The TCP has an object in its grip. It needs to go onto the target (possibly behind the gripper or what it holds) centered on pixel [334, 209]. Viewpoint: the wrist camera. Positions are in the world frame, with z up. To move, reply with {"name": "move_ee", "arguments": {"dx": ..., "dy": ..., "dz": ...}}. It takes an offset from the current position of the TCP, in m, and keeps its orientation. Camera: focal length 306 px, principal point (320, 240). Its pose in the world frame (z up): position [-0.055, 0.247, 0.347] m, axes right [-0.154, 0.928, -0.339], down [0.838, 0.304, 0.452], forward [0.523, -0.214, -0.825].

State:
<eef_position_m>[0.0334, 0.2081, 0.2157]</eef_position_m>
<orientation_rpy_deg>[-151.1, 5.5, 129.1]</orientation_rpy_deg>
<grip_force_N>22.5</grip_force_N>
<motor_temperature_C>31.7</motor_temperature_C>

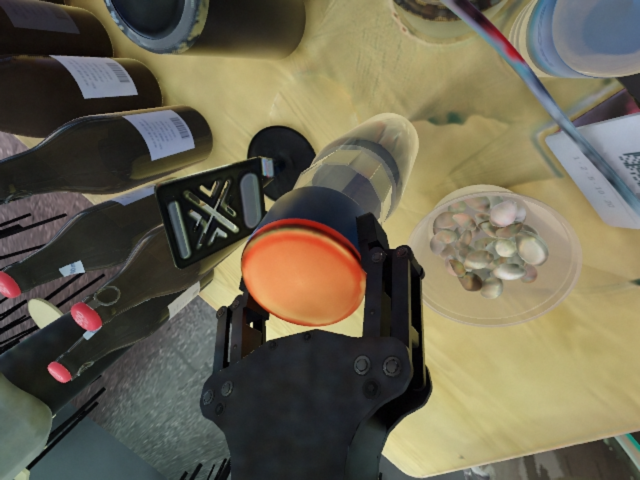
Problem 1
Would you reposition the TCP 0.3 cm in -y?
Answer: {"name": "move_ee", "arguments": {"dx": 0.0000, "dy": -0.0030, "dz": 0.0000}}
